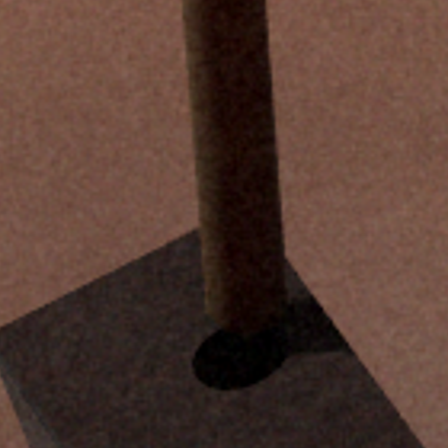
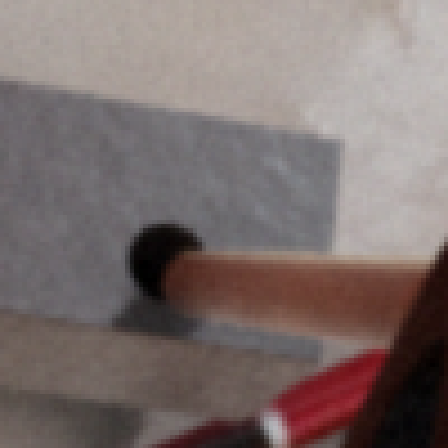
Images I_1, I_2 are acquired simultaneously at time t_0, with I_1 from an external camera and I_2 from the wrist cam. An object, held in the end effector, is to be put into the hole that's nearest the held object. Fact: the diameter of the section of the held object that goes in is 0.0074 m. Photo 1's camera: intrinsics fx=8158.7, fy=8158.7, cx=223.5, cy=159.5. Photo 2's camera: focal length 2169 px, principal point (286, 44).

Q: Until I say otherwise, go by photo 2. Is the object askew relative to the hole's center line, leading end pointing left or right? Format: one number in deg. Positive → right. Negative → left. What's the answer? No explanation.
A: -1
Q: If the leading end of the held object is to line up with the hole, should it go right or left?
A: Left
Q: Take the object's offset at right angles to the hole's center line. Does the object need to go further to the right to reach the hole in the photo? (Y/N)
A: N
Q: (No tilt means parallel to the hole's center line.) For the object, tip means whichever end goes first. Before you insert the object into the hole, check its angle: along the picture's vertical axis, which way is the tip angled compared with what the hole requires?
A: Up
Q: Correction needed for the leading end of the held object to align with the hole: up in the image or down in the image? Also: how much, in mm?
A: Up, 2.6 mm
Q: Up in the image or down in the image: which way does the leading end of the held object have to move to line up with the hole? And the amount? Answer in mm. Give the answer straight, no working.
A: Up, 2.6 mm
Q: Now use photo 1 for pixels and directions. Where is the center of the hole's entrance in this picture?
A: (240, 354)
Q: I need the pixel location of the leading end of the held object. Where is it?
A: (248, 316)
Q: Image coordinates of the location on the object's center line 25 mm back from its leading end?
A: (229, 77)
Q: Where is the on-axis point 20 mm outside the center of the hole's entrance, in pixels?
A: (177, 189)
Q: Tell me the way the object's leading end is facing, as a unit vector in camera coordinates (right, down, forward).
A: [0.07, 0.84, 0.54]
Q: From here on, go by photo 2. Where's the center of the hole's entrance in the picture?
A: (167, 262)
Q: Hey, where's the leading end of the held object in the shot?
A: (192, 283)
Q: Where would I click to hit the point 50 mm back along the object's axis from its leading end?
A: (313, 295)
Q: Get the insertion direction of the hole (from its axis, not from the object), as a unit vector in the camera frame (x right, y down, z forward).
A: [-0.25, 0.33, 0.91]
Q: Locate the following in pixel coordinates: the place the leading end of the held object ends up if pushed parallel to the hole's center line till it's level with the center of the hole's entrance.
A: (189, 286)
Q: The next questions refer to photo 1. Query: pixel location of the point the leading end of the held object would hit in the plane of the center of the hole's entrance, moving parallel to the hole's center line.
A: (252, 326)
